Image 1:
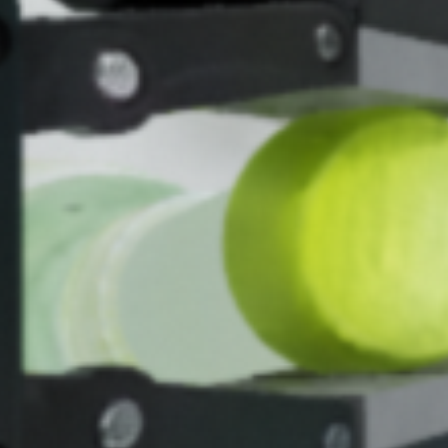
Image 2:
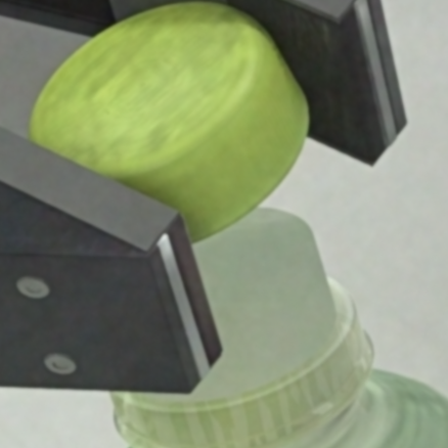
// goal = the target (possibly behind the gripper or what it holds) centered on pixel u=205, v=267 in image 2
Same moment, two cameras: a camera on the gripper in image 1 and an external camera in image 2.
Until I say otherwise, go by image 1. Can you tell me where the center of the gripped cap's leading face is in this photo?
(349, 241)
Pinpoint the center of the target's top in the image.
(278, 285)
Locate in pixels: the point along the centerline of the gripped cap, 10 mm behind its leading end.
(409, 236)
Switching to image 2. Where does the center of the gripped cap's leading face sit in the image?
(184, 159)
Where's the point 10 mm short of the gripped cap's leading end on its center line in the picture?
(148, 96)
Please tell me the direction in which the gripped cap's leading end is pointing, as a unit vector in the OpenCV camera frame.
[0.42, 0.67, 0.61]
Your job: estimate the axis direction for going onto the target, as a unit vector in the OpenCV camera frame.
[0.29, 0.82, 0.49]
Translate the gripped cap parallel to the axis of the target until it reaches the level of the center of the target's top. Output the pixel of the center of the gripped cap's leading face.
(216, 260)
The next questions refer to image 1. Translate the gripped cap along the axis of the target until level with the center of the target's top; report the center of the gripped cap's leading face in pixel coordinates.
(277, 272)
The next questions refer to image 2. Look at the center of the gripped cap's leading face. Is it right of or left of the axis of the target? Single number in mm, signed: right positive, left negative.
1.4
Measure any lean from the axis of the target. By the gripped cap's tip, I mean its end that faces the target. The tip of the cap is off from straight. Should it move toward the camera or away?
toward
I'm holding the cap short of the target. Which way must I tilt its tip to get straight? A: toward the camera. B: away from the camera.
A
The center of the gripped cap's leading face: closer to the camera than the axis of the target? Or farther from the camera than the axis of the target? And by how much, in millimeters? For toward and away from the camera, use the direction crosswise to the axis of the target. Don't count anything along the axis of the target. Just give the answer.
0.9 mm farther
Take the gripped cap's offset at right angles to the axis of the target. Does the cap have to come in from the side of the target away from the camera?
Yes
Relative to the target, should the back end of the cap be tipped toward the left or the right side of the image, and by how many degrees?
Toward the right side, 9.5 degrees
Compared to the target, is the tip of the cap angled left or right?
Right.
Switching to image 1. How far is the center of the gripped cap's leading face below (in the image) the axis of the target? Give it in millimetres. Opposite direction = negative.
-1.5
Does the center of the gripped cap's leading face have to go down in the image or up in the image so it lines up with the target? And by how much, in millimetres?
1.5 mm down
